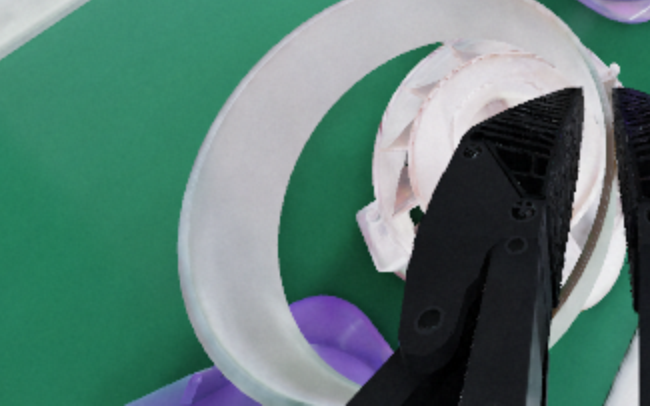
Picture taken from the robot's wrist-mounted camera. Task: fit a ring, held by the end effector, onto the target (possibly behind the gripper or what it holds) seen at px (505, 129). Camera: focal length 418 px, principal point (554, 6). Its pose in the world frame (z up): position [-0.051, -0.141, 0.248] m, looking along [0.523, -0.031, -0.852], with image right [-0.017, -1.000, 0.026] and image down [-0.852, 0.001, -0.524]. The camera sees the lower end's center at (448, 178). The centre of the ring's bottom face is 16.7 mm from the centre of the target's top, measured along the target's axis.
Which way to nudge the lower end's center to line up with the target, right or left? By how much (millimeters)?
Right, 19.2 mm
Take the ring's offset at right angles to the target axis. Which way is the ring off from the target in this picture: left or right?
left
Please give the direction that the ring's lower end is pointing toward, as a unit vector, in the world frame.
[-0.07, -0.06, -1.00]
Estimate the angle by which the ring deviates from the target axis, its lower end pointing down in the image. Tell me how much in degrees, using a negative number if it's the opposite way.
4.1
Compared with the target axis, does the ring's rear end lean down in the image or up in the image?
Up
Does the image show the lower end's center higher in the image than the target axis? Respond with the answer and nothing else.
No
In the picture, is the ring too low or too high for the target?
It's too low in the picture.
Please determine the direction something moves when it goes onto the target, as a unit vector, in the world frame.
[0.00, 0.00, -1.00]
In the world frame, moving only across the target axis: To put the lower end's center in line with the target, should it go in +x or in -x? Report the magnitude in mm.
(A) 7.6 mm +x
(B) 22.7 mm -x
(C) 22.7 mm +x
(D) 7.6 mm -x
C
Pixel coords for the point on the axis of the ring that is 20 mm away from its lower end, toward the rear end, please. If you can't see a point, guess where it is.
(433, 163)
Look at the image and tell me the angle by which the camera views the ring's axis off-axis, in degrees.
20.3°
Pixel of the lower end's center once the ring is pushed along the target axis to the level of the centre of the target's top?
(455, 185)
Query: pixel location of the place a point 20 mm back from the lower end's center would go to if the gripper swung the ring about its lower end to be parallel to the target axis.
(436, 167)
